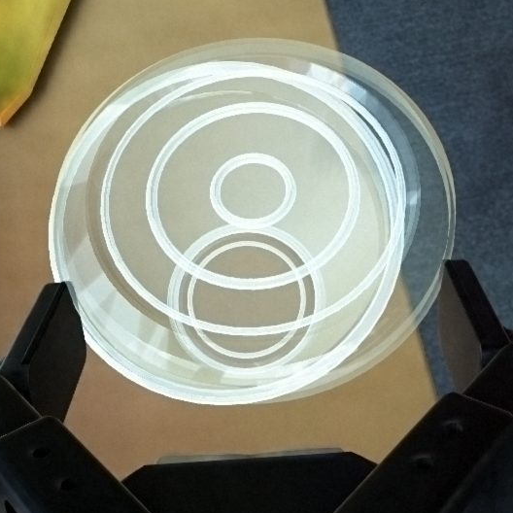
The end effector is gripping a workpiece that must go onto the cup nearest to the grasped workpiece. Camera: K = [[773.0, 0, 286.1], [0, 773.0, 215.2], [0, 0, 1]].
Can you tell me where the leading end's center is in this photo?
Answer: x=255, y=206
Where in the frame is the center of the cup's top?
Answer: x=226, y=220
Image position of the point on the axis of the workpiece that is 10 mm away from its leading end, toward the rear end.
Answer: x=252, y=186
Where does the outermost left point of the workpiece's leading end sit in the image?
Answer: x=56, y=243
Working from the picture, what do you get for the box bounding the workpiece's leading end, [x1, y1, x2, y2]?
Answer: [56, 52, 454, 403]
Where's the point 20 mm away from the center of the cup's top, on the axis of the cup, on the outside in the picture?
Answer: x=220, y=197
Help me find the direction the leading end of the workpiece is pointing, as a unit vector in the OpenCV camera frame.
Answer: [0.03, 0.47, 0.88]
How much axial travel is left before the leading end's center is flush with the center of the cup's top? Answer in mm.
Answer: 13.0 mm
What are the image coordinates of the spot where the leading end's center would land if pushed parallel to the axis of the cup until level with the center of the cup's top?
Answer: x=256, y=221
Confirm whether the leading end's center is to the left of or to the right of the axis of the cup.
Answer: right
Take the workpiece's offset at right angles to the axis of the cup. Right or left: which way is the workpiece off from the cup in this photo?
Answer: It's off to the right.
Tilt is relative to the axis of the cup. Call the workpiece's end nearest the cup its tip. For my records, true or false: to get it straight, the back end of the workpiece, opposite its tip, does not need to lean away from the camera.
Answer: True
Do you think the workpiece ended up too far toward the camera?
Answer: Yes
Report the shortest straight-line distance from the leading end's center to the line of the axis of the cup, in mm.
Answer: 7.9 mm
